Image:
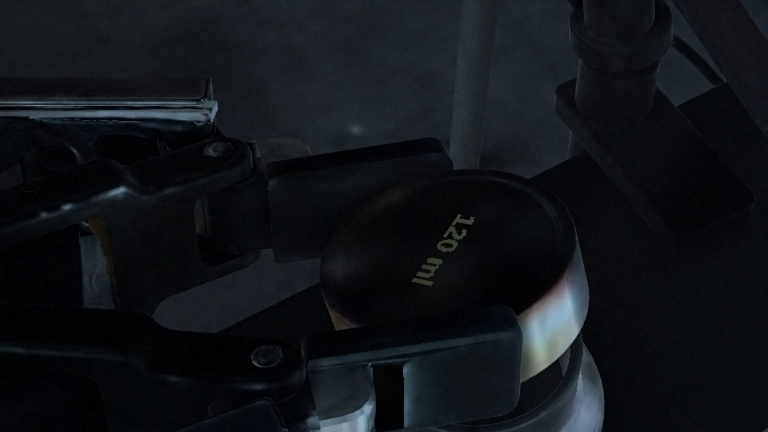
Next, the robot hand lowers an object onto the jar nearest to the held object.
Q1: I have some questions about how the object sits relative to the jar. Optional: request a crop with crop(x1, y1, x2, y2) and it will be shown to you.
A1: crop(250, 22, 660, 432)
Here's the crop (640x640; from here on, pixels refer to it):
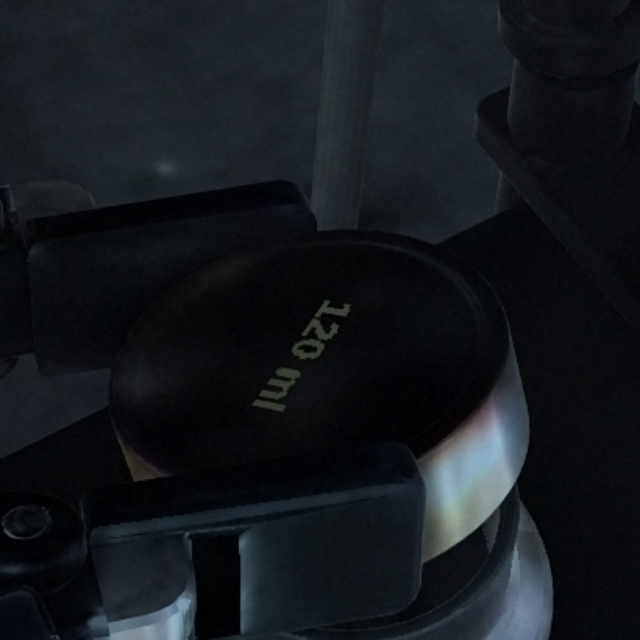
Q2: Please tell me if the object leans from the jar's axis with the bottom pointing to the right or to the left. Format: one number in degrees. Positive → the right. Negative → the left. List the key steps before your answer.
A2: Bottom at (332, 450)
10 mm back along its center line: (314, 392)
If it were straight, that would be at (334, 403)
The difference has a component of 20.6 px to the left
At about 8.19 px/mm, that's 20.6 / 8.19 = 2.5 mm
Its top leans asin(2.5 / 10) = 14° that way, so its bottom points to the right
Answer: +14
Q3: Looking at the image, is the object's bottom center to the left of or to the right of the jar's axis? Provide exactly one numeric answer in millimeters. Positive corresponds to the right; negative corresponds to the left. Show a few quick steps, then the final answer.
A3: Bottom at (332, 450), jar at (335, 487)
Gap along the axis ≈ 8.8 mm
Pushed straight on, it lands at (330, 489)
Its miss has a component of 5.5 px to the left
Scale that way ≈ 7.81 px/mm
Offset = 5.5 / 7.81 = 0.7 mm
Answer: -0.7
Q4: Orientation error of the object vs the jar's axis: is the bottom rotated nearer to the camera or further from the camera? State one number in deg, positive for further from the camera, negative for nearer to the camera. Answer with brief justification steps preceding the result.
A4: Bottom at (332, 450)
10 mm back along its center line: (314, 392)
If it were straight, that would be at (334, 403)
The difference has a component of 11.2 px further from the camera
At about 6.61 px/mm, that's 11.2 / 6.61 = 1.7 mm
Its top leans asin(1.7 / 10) = 10° that way, so its bottom points nearer to the camera
Answer: -10
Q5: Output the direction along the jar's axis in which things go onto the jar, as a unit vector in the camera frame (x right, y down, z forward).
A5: [0.01, 0.62, 0.78]
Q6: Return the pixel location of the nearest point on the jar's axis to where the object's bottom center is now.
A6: (338, 447)
